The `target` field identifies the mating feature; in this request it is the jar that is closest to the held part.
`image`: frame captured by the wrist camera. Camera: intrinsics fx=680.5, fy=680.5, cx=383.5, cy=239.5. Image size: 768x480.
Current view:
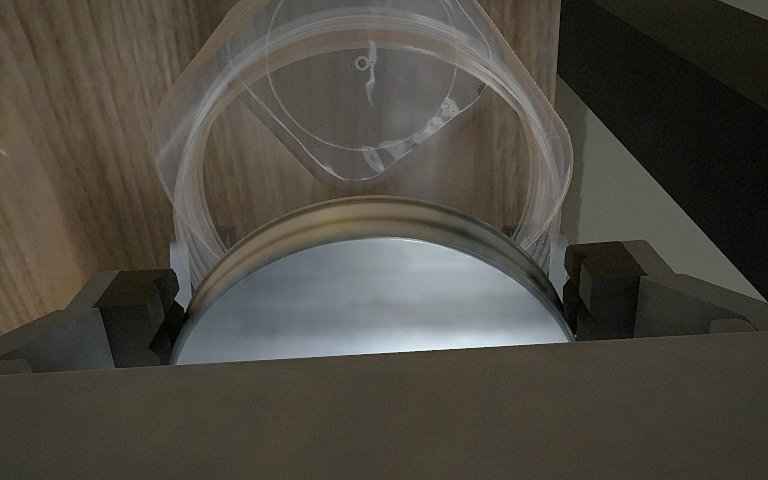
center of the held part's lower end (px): (376, 376)
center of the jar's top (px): (369, 234)
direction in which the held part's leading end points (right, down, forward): [-0.02, -0.43, 0.90]
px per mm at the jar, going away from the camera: 4.4
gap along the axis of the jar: 5.3 mm
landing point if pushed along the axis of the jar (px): (375, 360)
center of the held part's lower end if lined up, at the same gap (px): (370, 248)
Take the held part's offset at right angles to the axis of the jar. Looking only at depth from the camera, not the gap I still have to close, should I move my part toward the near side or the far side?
Toward the near side.
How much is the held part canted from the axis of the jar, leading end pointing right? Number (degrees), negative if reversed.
1
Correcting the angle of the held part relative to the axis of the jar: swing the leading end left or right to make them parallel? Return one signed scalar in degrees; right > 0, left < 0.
-1
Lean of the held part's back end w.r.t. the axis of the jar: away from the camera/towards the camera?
towards
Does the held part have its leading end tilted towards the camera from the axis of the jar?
no
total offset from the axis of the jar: 31.8 mm
